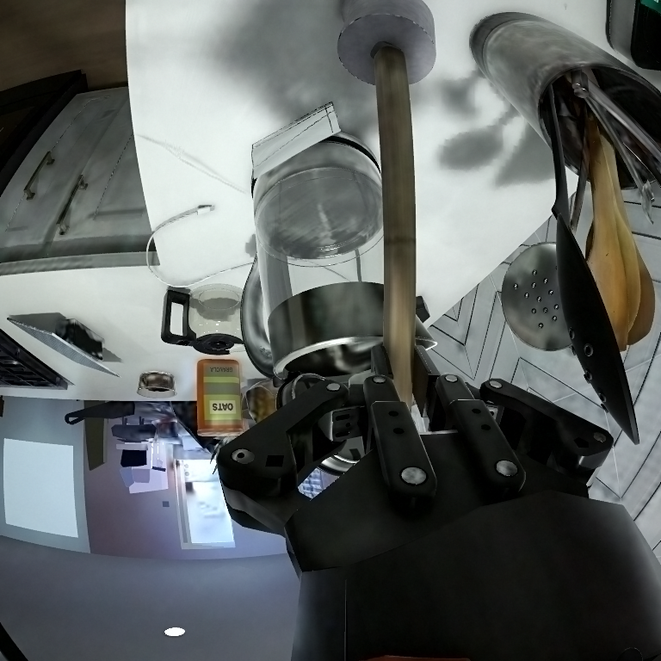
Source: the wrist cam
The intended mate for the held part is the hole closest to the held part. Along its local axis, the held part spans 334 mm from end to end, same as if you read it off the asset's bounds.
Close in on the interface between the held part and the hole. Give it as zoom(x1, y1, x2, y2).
zoom(340, 0, 470, 130)
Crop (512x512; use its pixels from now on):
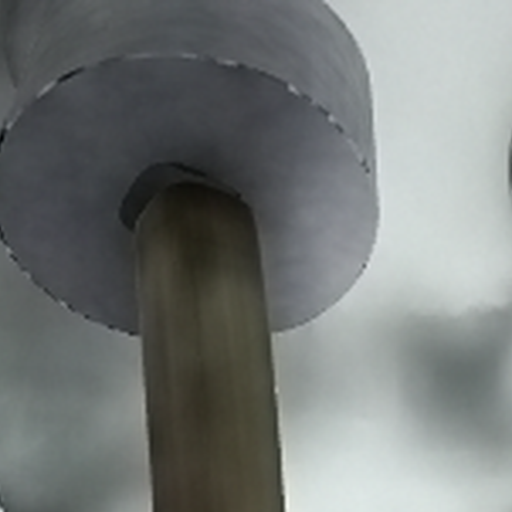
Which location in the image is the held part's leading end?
(194, 211)
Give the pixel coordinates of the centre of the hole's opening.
(182, 210)
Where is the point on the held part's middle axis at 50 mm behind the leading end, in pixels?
(210, 416)
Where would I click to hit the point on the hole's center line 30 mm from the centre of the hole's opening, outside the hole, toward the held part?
(168, 302)
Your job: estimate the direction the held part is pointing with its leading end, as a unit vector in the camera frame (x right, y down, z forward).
[0.03, -1.00, -0.02]
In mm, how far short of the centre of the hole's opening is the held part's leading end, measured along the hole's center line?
3.3 mm
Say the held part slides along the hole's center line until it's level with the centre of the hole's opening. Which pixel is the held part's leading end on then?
(195, 202)
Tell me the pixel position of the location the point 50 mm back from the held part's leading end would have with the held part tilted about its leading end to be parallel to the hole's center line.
(171, 380)
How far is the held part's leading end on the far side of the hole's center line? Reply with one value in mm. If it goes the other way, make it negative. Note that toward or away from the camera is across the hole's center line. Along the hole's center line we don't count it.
-2.4
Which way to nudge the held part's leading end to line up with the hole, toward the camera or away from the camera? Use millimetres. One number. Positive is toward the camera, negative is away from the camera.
-2.4
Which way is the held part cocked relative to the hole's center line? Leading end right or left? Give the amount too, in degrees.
Left, 8°
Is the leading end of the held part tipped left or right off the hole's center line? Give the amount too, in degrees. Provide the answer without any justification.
Left, 8°
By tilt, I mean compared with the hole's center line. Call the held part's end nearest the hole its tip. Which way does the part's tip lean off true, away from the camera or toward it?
Toward
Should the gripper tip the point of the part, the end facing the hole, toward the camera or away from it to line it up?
Away from it
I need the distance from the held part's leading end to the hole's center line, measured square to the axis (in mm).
3.2 mm
